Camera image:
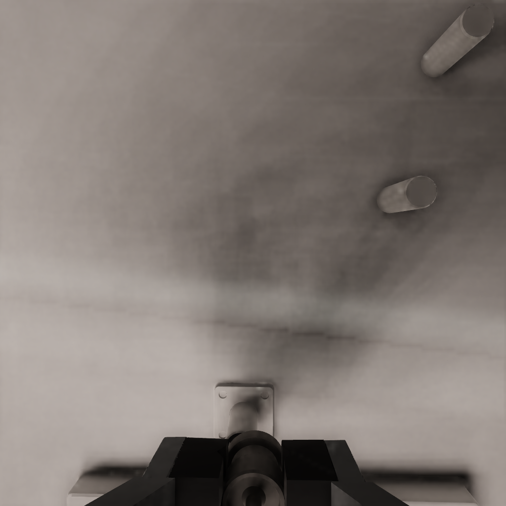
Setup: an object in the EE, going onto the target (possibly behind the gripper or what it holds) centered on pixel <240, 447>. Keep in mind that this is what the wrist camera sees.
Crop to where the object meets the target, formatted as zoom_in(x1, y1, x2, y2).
zoom_in(170, 386, 290, 506)
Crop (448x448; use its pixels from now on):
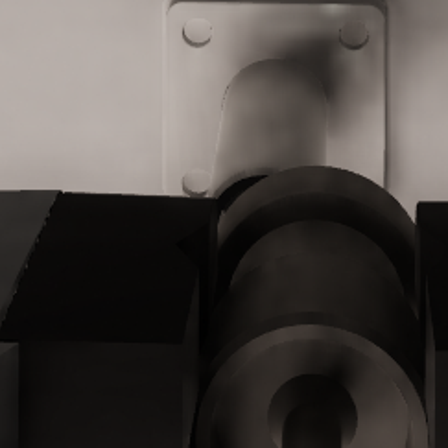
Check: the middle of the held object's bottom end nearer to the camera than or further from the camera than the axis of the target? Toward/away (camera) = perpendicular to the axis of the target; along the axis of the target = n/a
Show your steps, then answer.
Leading end at (317, 272), target at (264, 230)
Gap along the axis ≈ 1.3 mm
Pushed straight on, it lands at (317, 259)
Its miss has a component of 25.3 px further from the camera
Scale that way ≈ 14.24 px/mm
Offset = 25.3 / 14.24 = 1.8 mm
Final answer: Further
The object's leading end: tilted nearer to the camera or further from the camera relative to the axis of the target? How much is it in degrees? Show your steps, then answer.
If it were straight, the object would be seen about 35° from end-on
It's seen about 31° from end-on
Its rear end leans 35 - 31 = 4° nearer to the camera, so its leading end points further from the camera
Final answer: Further, 4°
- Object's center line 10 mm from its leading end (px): (313, 376)
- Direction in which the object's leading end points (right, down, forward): [0.03, 0.00, 1.00]
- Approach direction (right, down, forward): [0.02, -0.06, 1.00]
